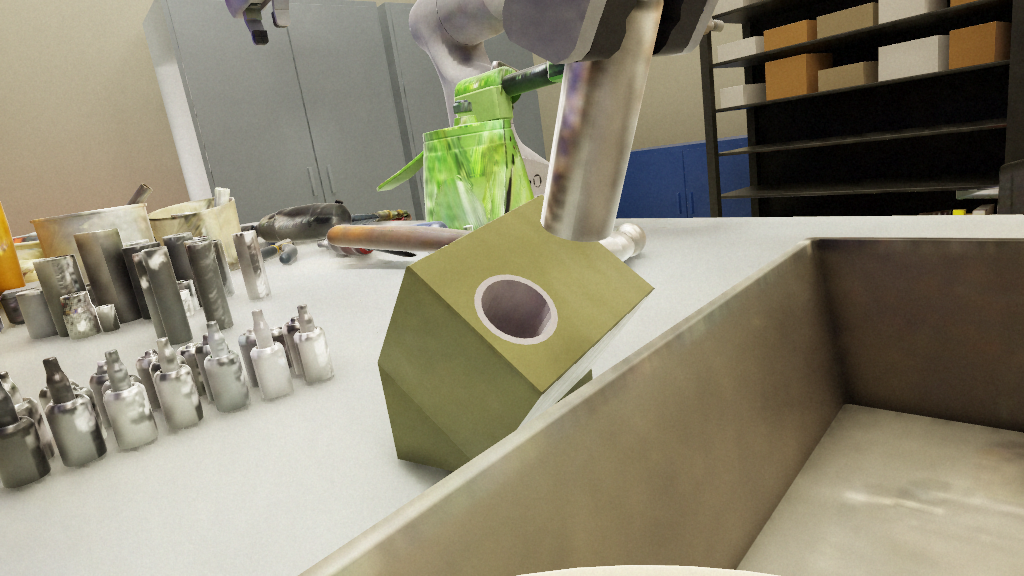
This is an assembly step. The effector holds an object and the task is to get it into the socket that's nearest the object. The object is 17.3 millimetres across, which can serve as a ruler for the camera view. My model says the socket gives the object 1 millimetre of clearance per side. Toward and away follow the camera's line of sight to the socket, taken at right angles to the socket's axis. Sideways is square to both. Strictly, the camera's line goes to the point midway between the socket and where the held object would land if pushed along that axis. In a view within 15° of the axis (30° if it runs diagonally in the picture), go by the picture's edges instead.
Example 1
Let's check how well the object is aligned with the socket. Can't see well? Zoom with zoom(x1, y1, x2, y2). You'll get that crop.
zoom(430, 0, 920, 490)
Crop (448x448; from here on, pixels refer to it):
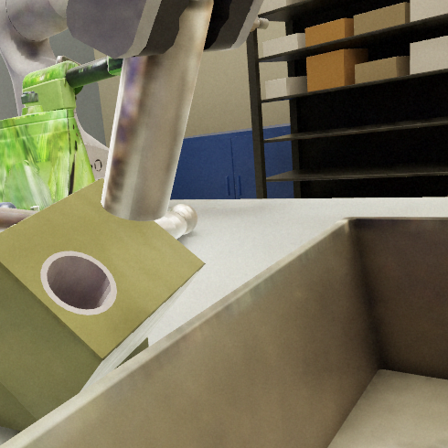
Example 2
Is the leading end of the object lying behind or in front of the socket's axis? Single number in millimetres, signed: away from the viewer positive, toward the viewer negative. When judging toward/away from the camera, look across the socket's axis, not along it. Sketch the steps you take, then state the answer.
Leading end at (133, 208), socket at (79, 281)
Gap along the axis ≈ 25.7 mm
Pushed straight in, it lands at (97, 270)
Its miss has a component of 18.8 px away from the viewer
Scale that way ≈ 2.46 px/mm
Offset = 18.8 / 2.46 = 7.6 mm
Answer: +7.6
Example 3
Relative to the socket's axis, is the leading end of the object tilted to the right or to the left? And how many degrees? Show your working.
Leading end at (133, 208)
30 mm back along its center line: (155, 89)
If it were straight, that would be at (189, 111)
The difference has a component of 41.0 px to the left
At about 4.46 px/mm, that's 41.0 / 4.46 = 9.2 mm
Its tail end leans asin(9.2 / 30) = 18° that way, so its leading end points to the right
Answer: 18 degrees right
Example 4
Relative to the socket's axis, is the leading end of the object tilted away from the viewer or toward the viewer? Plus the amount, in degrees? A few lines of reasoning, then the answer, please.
If it were straight, the object would be seen about 54° from end-on
It's seen about 68° from end-on
Its tail end leans 68 - 54 = 14° away from the viewer, so its leading end points toward the viewer
Answer: 14 degrees toward
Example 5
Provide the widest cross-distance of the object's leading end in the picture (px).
66
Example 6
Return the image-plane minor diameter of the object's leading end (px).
25
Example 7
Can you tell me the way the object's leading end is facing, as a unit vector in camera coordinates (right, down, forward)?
[-0.12, 0.87, 0.49]
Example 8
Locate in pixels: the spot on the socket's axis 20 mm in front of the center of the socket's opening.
(105, 234)
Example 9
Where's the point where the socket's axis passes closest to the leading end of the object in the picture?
(114, 218)
